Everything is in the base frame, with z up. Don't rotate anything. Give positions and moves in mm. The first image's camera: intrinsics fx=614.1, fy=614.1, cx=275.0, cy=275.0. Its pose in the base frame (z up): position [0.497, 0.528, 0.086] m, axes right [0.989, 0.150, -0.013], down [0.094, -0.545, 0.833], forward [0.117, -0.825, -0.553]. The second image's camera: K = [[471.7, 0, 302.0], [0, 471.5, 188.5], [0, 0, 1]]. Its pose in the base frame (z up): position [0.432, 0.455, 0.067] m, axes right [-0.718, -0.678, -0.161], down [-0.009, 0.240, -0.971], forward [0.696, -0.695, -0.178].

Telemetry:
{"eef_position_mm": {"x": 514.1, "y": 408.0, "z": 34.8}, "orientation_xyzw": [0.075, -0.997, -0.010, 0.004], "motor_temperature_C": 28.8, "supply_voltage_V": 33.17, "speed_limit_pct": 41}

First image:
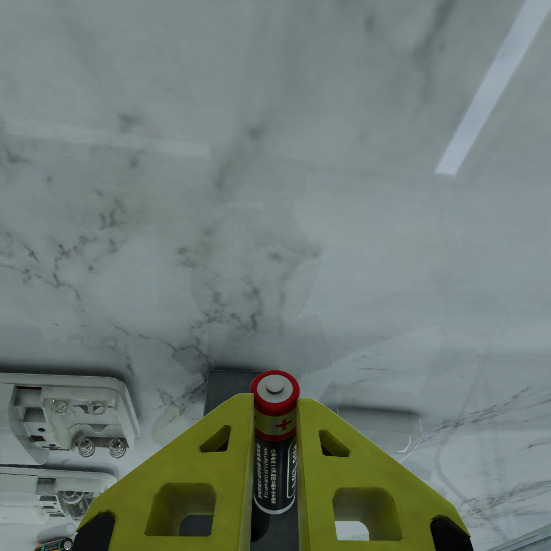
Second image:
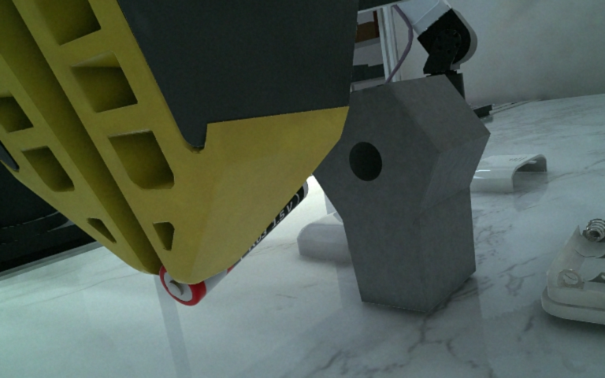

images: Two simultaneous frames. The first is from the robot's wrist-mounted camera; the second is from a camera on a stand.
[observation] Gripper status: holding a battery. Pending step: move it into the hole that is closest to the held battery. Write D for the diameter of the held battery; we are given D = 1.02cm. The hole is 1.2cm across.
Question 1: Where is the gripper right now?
{"x": 514.1, "y": 408.0, "z": 34.8}
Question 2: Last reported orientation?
[0.075, -0.997, -0.010, 0.004]
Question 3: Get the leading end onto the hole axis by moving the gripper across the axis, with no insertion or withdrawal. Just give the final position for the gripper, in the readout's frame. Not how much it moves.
{"x": 511.0, "y": 408.0, "z": 34.6}
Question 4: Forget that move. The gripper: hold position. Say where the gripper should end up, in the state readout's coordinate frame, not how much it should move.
{"x": 514.1, "y": 408.0, "z": 34.8}
